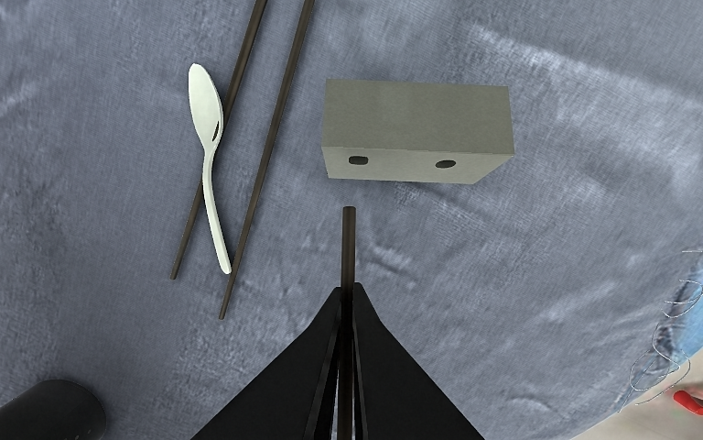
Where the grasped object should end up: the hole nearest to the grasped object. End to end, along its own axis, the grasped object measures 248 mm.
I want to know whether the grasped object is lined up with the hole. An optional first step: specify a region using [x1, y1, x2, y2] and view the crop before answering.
[280, 110, 450, 280]
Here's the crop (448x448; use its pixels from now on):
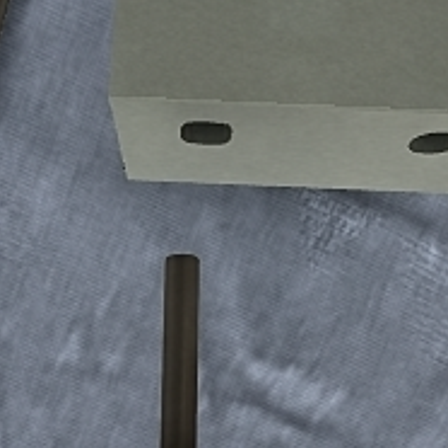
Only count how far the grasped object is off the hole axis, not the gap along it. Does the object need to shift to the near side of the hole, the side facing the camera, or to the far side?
far
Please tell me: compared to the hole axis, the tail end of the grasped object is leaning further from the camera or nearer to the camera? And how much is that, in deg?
nearer, 1 deg
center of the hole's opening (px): (206,133)
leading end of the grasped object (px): (182,257)
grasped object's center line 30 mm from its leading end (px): (178,428)
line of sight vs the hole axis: 65 deg
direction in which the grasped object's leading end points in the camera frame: [0.02, -0.98, 0.22]
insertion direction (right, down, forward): [0.04, -0.98, 0.20]
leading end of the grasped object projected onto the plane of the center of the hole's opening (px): (187,126)
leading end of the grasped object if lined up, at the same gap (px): (201,262)
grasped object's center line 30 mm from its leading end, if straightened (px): (174,428)
